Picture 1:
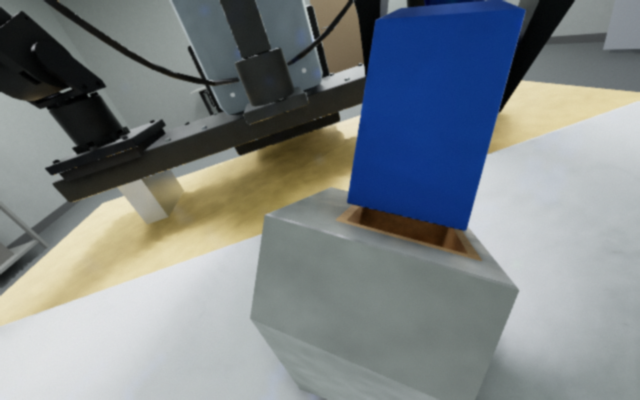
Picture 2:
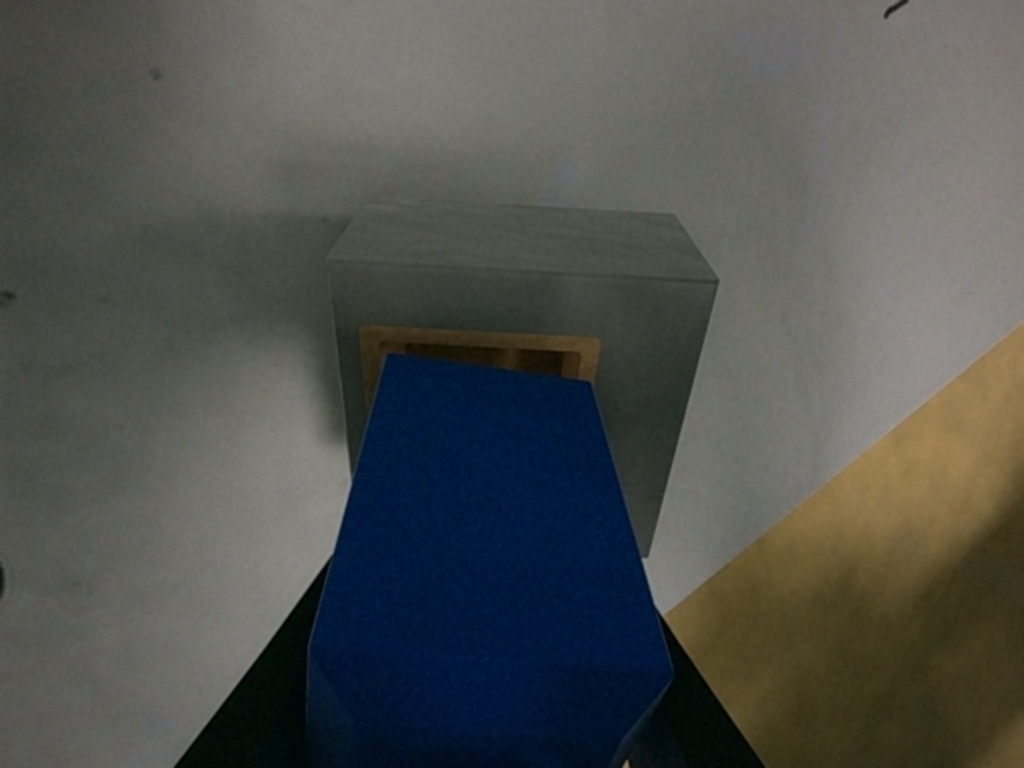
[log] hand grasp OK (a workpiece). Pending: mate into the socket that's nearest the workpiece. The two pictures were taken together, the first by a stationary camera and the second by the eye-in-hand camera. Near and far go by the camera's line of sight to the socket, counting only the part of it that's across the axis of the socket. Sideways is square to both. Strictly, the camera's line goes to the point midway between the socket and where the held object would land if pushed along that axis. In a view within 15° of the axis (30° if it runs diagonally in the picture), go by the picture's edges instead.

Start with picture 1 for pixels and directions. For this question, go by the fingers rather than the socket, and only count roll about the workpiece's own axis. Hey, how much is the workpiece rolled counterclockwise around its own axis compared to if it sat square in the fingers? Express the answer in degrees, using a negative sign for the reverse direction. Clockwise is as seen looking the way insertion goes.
-9
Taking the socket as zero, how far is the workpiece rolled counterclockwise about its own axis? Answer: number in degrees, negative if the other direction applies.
-8
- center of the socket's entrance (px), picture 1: (404, 222)
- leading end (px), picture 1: (409, 206)
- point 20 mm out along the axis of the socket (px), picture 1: (415, 180)
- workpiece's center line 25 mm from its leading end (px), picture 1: (420, 152)
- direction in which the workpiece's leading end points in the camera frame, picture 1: [-0.13, 0.97, 0.22]
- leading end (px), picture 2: (475, 446)
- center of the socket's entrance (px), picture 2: (477, 426)
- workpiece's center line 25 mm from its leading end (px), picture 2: (474, 522)
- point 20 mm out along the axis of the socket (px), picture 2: (472, 481)
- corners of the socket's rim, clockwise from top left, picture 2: (377, 341), (581, 351), (562, 498), (388, 490)
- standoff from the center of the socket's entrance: 7.9 mm
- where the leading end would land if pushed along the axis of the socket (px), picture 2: (477, 426)
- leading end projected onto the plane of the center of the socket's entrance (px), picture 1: (404, 222)
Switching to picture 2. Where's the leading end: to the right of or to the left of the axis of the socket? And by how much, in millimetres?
0.1 mm left
